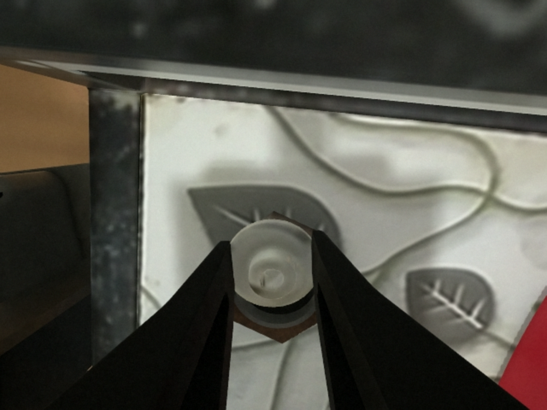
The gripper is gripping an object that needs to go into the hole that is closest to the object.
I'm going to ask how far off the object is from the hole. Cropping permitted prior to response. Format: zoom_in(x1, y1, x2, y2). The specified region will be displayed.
zoom_in(130, 120, 420, 410)
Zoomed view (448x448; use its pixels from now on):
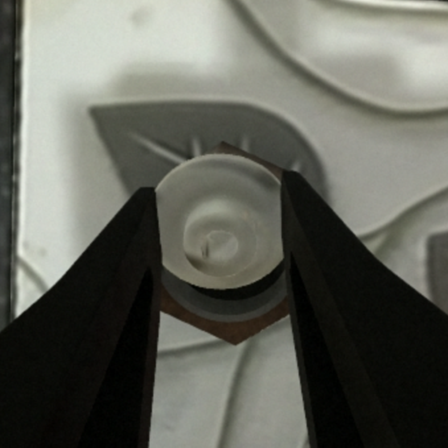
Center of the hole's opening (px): (225, 256)
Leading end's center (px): (220, 218)
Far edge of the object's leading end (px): (205, 277)
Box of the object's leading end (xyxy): [148, 151, 291, 278]
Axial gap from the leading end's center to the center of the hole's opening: 12 mm
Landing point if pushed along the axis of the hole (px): (225, 199)

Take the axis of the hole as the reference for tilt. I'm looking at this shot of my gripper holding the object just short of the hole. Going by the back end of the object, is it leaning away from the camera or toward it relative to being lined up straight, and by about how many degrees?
Away from the camera, 6°

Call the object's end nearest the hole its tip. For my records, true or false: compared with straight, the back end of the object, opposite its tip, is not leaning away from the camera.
False

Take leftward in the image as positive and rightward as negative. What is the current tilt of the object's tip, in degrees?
7°

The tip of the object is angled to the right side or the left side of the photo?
It is angled to the left side.

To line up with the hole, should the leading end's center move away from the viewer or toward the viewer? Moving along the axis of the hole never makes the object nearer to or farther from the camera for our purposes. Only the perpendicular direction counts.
Away
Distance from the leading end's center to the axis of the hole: 14 mm
